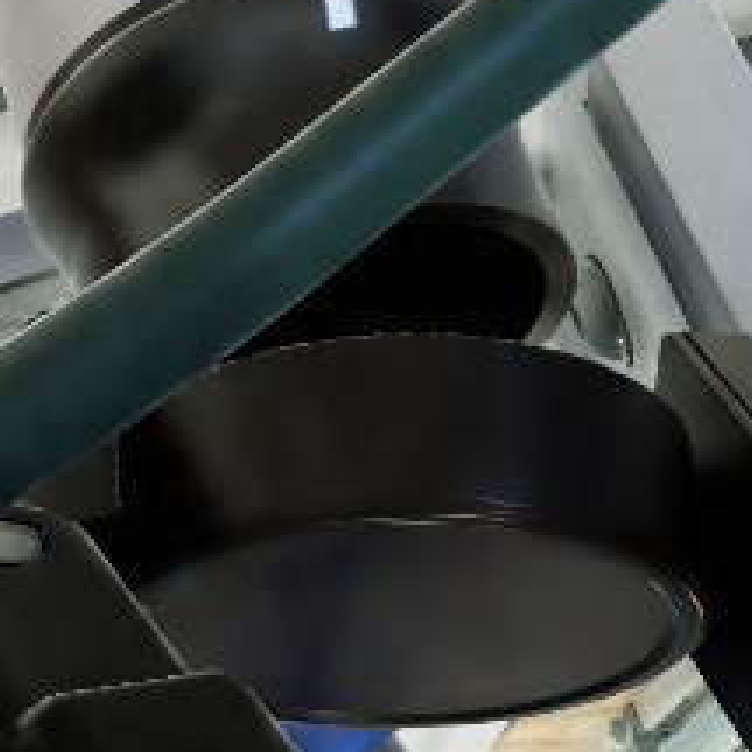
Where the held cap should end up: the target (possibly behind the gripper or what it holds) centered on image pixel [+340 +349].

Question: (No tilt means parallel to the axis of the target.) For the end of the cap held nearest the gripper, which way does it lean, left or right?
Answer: left
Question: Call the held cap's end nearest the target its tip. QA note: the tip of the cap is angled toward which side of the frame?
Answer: Right
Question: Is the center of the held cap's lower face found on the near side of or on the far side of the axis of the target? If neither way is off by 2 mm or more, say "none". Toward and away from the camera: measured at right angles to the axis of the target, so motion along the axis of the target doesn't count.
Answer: none
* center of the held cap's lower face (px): [391, 469]
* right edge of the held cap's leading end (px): [690, 442]
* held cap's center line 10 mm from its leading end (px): [398, 588]
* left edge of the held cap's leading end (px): [116, 494]
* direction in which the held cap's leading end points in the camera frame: [0.06, -0.85, 0.53]
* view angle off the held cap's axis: 65 degrees
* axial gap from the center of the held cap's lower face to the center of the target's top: 11.6 mm
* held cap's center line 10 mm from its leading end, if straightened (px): [433, 583]
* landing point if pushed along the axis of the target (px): [345, 346]
